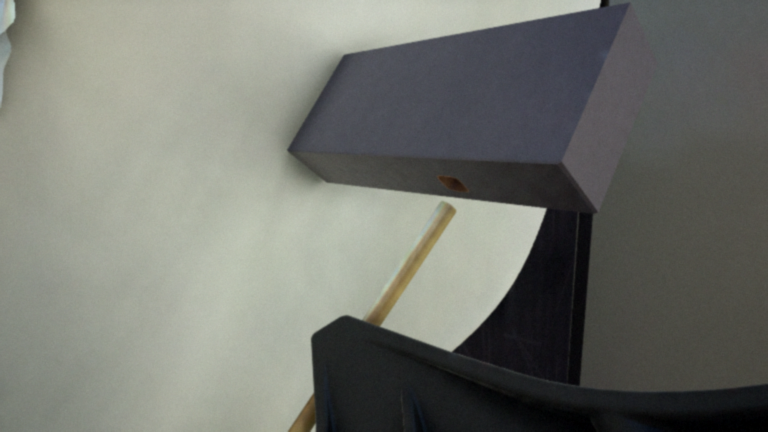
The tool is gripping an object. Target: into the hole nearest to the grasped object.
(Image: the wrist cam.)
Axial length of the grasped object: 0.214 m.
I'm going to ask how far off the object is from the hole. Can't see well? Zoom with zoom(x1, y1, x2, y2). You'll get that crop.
zoom(400, 160, 560, 320)
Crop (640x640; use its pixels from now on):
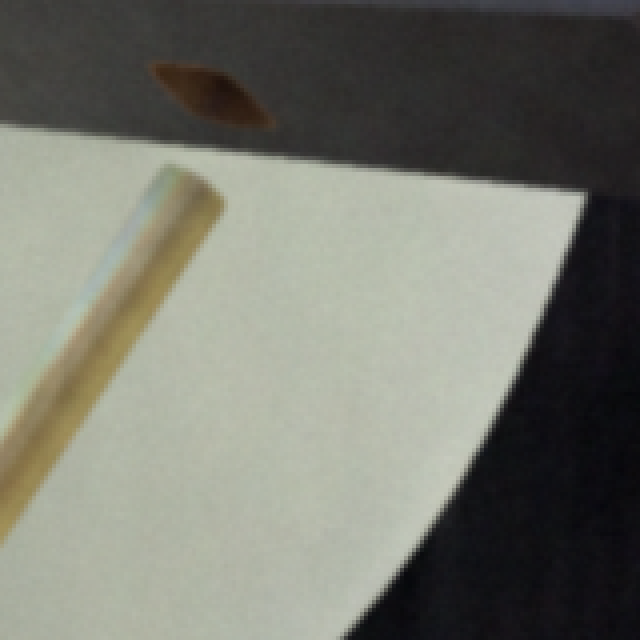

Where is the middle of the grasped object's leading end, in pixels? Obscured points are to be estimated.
(196, 183)

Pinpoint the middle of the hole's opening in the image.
(211, 96)

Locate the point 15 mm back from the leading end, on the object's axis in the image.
(77, 362)

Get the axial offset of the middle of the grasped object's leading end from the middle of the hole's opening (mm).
5.6 mm

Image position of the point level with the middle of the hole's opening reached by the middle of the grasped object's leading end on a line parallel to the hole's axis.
(229, 115)

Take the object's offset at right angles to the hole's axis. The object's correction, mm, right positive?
-1.7 mm

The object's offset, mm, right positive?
1.7 mm

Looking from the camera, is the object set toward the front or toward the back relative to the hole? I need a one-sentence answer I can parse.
It is set toward the back.

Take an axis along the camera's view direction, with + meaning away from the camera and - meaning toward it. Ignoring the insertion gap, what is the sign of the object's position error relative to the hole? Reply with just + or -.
+

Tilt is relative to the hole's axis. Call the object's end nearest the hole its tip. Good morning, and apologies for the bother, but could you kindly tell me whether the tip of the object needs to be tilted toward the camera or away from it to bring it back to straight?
Away

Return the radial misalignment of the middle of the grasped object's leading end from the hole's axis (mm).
2.5 mm
